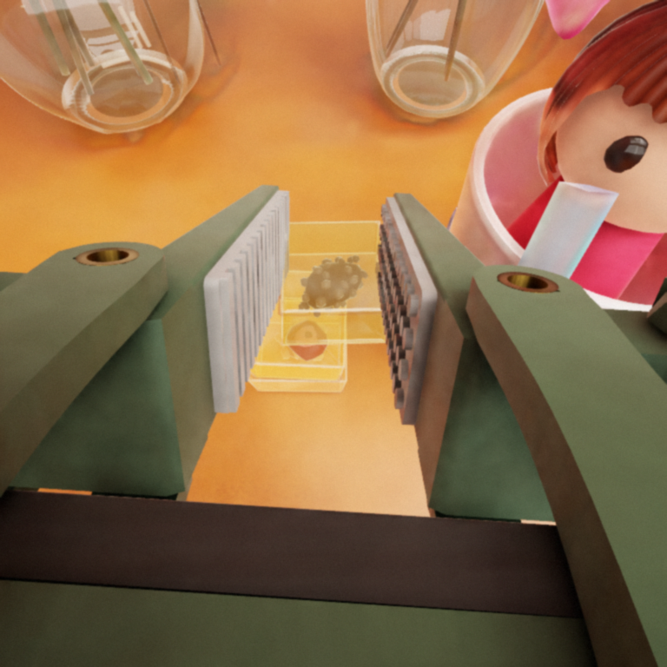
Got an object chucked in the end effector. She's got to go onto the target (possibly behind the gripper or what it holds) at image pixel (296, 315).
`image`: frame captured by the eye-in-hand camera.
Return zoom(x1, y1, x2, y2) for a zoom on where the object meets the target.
zoom(170, 70, 520, 420)
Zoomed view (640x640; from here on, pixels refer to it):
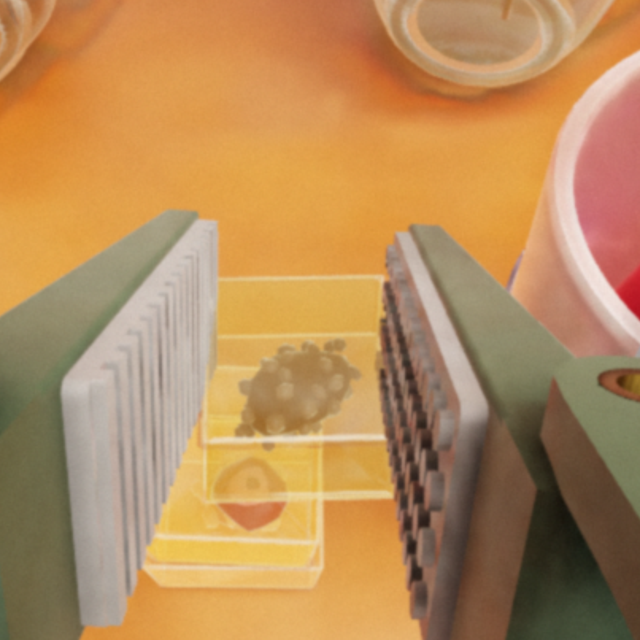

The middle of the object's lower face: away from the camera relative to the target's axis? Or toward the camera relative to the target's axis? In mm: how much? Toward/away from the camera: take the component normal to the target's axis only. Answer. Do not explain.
Away, 3.3 mm

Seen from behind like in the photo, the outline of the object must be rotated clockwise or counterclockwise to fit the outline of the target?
clockwise

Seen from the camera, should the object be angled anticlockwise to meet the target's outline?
No

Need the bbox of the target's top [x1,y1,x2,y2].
[127, 360, 325, 545]

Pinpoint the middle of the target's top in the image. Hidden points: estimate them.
(231, 448)

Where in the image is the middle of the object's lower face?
(296, 413)

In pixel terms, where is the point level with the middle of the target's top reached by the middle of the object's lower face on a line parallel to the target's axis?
(295, 427)

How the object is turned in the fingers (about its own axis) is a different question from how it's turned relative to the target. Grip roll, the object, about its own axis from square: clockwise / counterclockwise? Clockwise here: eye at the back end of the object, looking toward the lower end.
Counterclockwise

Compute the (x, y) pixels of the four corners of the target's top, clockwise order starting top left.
(150, 360), (325, 368), (321, 545), (127, 537)

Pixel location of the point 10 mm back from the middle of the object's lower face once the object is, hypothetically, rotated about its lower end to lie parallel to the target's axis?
(297, 380)

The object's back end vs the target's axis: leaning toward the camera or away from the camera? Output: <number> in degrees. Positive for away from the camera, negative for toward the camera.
4.4

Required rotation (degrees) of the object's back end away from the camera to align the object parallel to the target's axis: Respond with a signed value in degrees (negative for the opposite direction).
-4.4

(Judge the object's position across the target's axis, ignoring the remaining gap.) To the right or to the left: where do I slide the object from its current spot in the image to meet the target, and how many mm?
To the left, 10.6 mm

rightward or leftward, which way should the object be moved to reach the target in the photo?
leftward

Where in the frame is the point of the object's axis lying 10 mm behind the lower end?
(297, 376)
